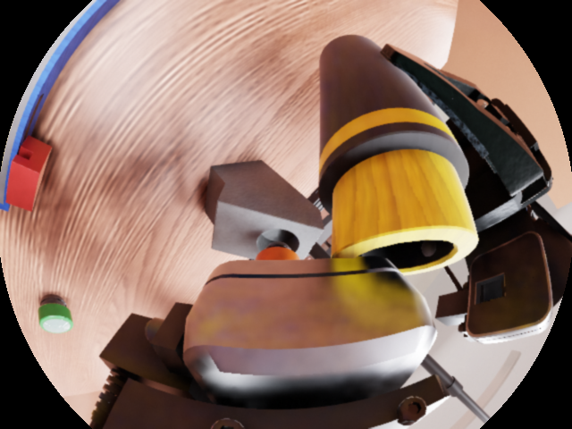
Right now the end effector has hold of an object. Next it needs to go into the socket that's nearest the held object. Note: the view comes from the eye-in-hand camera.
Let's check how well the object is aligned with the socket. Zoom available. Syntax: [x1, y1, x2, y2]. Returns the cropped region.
[220, 190, 320, 290]
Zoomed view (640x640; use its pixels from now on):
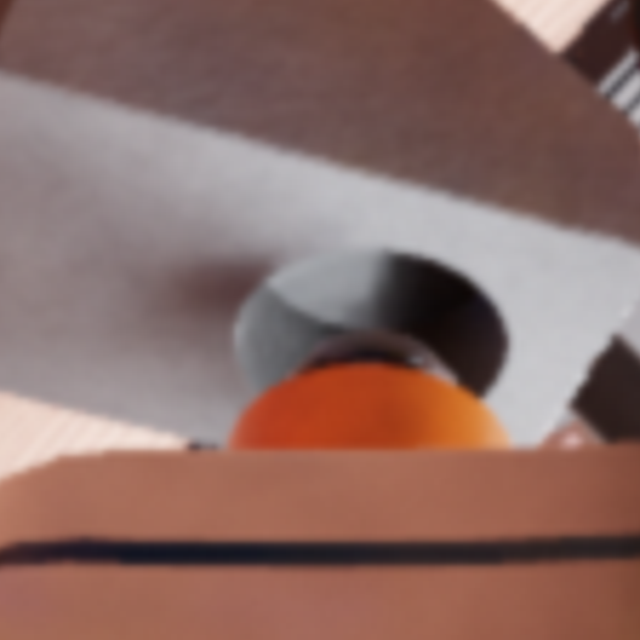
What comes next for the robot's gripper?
Swing the object's rear end 6.4° away from the camera, pivoting on its leading end. Then guide it straight in.
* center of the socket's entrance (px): [371, 349]
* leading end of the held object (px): [371, 385]
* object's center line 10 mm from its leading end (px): [369, 446]
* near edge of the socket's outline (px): [374, 249]
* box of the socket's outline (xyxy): [234, 249, 507, 434]
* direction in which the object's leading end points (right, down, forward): [-0.02, -0.55, 0.84]
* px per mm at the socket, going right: 8.2
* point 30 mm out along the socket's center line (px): [364, 559]
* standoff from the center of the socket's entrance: 5.7 mm
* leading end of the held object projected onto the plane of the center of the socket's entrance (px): [372, 349]
